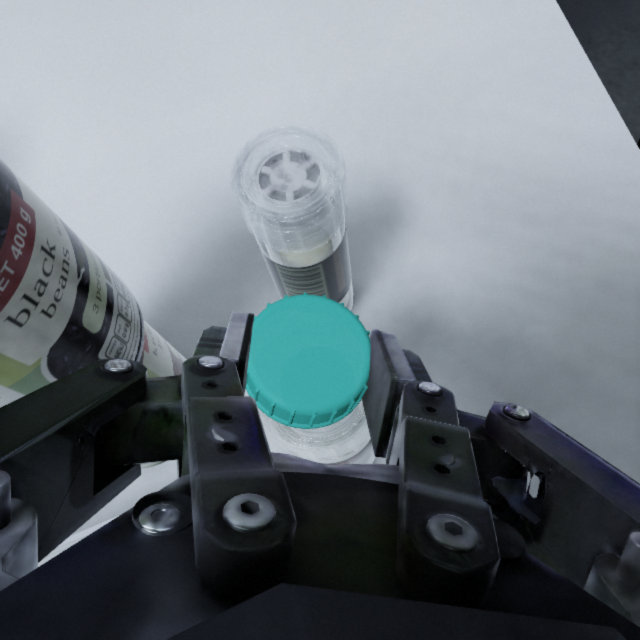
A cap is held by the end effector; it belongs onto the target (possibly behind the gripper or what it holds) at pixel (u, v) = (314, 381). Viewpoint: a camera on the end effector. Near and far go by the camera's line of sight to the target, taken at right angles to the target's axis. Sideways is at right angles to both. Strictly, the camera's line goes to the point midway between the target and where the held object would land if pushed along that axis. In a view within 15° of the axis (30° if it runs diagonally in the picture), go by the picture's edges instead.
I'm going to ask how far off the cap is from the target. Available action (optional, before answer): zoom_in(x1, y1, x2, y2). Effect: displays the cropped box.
zoom_in(210, 250, 490, 530)
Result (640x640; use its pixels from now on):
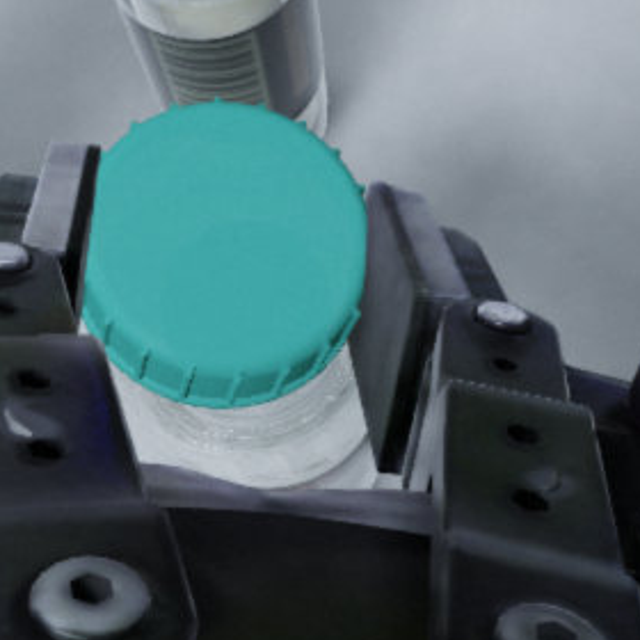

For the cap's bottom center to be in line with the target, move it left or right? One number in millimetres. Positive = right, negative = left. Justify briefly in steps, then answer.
Bottom at (218, 261), target at (238, 300)
Gap along the axis ≈ 19.3 mm
Pushed straight on, it lands at (234, 299)
Its miss has a component of 2.4 px left
Scale that way ≈ 6.67 px/mm
Offset = 2.4 / 6.67 = 0.4 mm
=> 0.4

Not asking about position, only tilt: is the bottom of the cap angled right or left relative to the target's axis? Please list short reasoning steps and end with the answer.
Bottom at (218, 261)
10 mm back along its center line: (227, 233)
If it were straight, that would be at (208, 238)
The difference has a component of 19.2 px right
At about 7.77 px/mm, that's 19.2 / 7.77 = 2.5 mm
Its rear end leans asin(2.5 / 10) = 14° that way, so its bottom points left
=> Left

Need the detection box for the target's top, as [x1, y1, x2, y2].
[86, 156, 394, 460]

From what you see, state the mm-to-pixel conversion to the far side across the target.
6.4

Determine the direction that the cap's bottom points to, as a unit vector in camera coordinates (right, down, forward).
[-0.14, 0.44, 0.89]

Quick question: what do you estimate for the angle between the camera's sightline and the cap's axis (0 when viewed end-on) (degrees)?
22

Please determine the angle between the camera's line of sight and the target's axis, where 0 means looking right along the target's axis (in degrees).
17

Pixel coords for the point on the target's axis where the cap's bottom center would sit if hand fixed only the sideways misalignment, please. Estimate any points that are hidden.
(222, 263)
